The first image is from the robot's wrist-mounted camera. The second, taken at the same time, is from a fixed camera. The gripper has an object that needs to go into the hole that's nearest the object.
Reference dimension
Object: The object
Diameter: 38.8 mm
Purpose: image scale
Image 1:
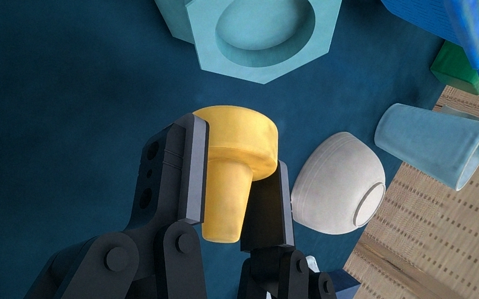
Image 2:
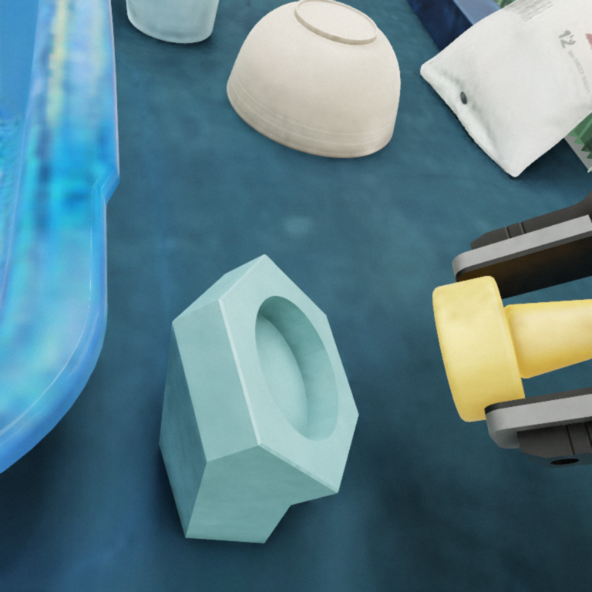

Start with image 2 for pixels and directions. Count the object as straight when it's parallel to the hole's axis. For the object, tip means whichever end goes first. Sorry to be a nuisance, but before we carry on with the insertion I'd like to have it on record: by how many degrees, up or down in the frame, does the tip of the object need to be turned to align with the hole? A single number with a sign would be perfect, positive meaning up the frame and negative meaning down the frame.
-9°
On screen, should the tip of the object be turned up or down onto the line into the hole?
down
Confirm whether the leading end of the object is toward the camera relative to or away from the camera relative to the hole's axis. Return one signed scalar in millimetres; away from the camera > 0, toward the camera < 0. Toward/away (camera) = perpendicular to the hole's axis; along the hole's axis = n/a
23
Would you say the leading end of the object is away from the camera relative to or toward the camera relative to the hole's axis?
away
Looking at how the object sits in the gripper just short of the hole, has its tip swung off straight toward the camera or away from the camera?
Its tip has swung 6° toward the camera.
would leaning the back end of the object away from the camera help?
no
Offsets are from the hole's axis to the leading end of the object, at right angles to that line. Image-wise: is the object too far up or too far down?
Too far down
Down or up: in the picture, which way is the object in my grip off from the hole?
down
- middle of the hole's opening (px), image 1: (265, 32)
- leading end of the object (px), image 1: (230, 129)
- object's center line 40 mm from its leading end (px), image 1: (221, 226)
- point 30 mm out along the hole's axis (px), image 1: (277, 90)
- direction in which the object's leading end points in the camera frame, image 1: [0.07, -0.91, 0.41]
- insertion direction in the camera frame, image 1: [-0.12, -0.88, 0.45]
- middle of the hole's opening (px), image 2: (300, 365)
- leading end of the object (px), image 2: (447, 354)
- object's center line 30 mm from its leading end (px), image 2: (560, 333)
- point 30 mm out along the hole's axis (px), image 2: (399, 327)
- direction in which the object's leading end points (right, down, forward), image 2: [-0.92, 0.22, 0.32]
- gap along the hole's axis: 34 mm
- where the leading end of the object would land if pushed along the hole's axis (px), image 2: (343, 389)
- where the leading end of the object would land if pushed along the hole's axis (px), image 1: (222, 66)
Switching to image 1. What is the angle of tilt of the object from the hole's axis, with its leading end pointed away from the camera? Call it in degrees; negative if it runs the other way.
-1
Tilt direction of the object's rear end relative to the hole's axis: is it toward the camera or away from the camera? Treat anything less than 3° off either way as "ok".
ok
